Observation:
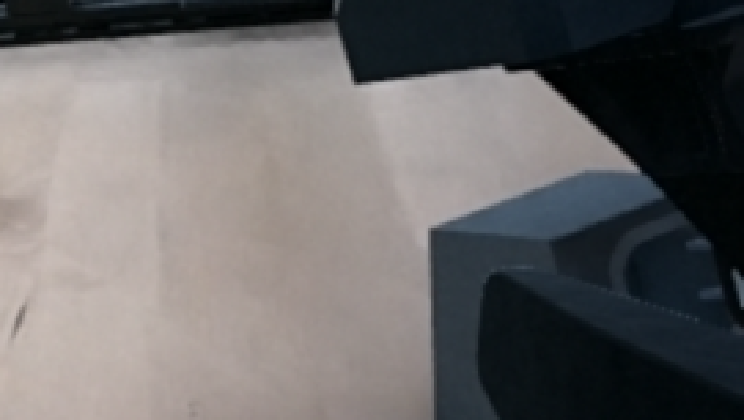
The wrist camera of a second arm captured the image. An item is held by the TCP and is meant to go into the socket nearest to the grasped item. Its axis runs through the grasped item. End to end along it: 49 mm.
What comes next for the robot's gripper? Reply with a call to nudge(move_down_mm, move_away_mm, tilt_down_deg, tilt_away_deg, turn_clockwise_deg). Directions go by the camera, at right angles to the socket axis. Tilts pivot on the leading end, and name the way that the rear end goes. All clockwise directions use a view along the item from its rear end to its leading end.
nudge(7.0, 2.4, 5, -2, 0)

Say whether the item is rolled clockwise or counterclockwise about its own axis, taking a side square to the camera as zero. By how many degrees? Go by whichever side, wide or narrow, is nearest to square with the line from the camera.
counterclockwise, 12 degrees
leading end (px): (698, 268)
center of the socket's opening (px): (680, 293)
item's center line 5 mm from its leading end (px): (715, 268)
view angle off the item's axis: 49 degrees
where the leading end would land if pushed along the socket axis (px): (674, 265)
